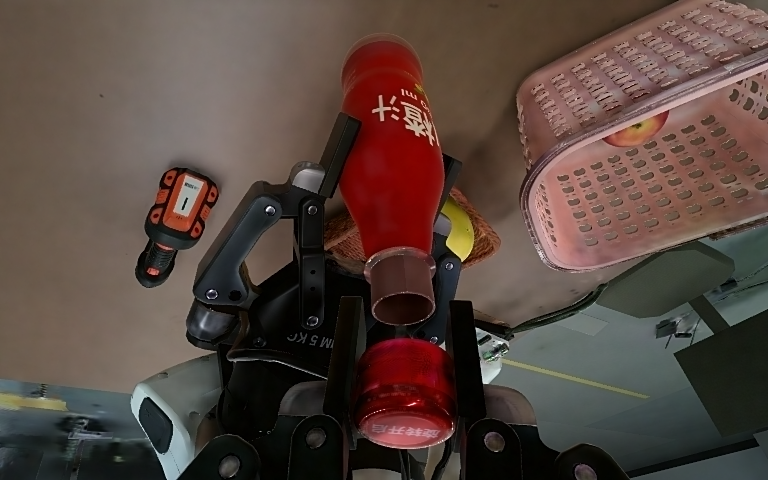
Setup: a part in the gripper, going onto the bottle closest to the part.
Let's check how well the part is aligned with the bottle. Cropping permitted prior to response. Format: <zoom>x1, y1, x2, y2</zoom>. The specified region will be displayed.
<zoom>250, 200, 530, 480</zoom>
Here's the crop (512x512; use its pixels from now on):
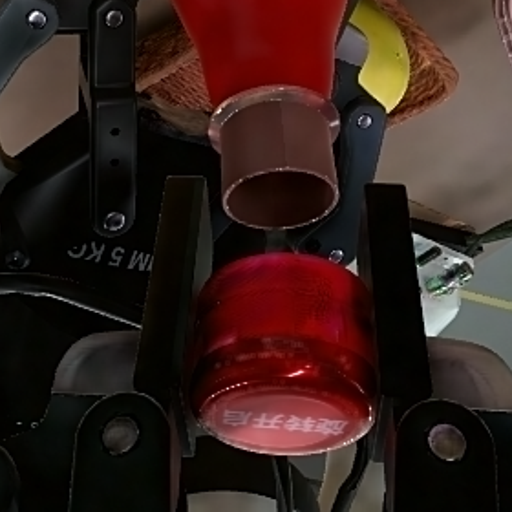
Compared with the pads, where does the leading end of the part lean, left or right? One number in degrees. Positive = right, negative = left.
0
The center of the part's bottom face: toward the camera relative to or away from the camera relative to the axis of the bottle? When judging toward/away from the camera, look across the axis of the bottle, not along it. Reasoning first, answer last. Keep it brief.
Leading end at [284, 302], bottle at [280, 201]
Gap along the axis ≈ 27.8 mm
Pushed straight on, it lands at [271, 159]
Its miss has a component of 41.7 px toward the camera
Scale that way ≈ 2.78 px/mm
Offset = 41.7 / 2.78 = 15.0 mm
Final answer: toward
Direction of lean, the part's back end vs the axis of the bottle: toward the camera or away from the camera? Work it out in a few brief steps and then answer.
If it were straight, the part would be seen about 67° from end-on
It's seen about 59° from end-on
Its back end leans 67 - 59 = 8° toward the camera, so its leading end points away from the camera
Final answer: toward
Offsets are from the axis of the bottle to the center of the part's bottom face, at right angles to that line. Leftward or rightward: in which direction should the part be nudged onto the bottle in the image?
Rightward
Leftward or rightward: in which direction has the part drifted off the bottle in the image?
Leftward
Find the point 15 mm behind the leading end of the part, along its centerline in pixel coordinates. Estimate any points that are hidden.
[284, 393]
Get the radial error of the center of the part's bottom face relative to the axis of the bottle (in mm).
15.0 mm
